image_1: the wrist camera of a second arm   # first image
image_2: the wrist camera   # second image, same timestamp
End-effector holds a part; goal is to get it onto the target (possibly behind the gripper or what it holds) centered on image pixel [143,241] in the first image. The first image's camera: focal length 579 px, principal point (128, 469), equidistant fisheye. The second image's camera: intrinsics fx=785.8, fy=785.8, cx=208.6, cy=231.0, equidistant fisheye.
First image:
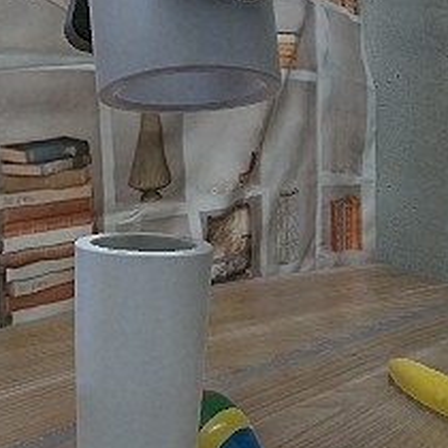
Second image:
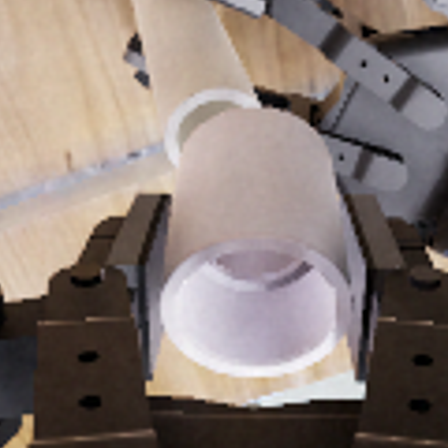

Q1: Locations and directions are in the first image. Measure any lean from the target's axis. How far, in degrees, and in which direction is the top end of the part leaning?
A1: 6° to the left
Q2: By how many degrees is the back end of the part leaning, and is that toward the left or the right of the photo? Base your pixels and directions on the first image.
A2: 6°, toward the left.
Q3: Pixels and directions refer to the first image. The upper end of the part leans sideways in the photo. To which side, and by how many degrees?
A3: Left, 6°
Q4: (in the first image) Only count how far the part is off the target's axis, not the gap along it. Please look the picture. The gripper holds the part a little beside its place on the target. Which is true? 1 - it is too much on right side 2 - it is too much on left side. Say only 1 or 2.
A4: 1
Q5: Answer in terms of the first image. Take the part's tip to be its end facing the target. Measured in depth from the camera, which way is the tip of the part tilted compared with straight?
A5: Toward the camera
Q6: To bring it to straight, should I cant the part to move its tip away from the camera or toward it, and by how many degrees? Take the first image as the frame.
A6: Tip away from the camera, 10°
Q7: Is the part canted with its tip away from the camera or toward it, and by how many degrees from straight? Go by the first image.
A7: Tip toward the camera, 10°
